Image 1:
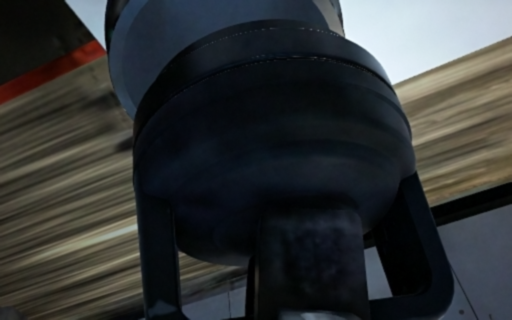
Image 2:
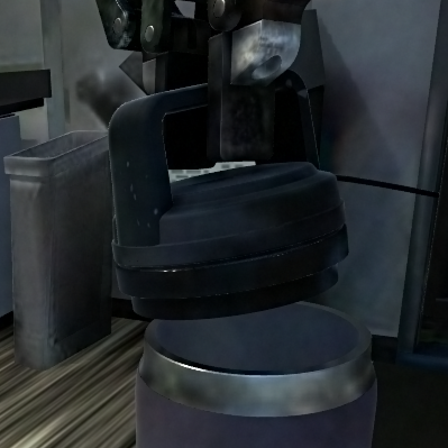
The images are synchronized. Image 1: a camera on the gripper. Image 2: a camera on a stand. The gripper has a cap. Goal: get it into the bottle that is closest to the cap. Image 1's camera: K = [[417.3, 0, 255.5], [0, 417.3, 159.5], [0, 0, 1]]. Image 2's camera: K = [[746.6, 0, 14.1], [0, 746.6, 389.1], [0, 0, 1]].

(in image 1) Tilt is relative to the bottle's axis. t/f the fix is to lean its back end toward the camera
true
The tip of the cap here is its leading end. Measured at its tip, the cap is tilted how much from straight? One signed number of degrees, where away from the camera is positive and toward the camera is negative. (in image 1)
-10°
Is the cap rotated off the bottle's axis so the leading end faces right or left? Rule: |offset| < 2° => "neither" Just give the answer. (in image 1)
neither
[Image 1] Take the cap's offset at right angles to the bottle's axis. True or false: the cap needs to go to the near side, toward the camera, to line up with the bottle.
True
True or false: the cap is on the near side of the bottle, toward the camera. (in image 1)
False
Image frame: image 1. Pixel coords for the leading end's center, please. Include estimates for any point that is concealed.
[260, 113]
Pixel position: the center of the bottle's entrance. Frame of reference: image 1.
[231, 75]
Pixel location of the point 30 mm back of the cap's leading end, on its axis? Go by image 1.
[278, 195]
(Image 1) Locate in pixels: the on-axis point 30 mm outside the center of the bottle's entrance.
[239, 135]
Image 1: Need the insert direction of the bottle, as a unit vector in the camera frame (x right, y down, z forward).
[-0.12, -0.70, 0.70]
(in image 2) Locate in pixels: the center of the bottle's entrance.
[253, 331]
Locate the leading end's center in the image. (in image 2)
[231, 291]
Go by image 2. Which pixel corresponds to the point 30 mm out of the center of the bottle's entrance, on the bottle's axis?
[257, 250]
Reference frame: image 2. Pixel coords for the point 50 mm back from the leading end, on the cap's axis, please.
[212, 145]
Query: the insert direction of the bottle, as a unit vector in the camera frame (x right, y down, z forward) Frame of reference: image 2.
[0.09, 0.90, 0.42]
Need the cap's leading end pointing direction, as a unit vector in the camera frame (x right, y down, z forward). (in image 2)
[0.21, 0.93, 0.29]
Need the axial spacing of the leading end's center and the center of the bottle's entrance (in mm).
16 mm
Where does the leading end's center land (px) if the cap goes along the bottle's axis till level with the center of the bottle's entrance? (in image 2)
[230, 334]
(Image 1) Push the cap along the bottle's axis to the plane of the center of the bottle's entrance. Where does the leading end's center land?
[254, 83]
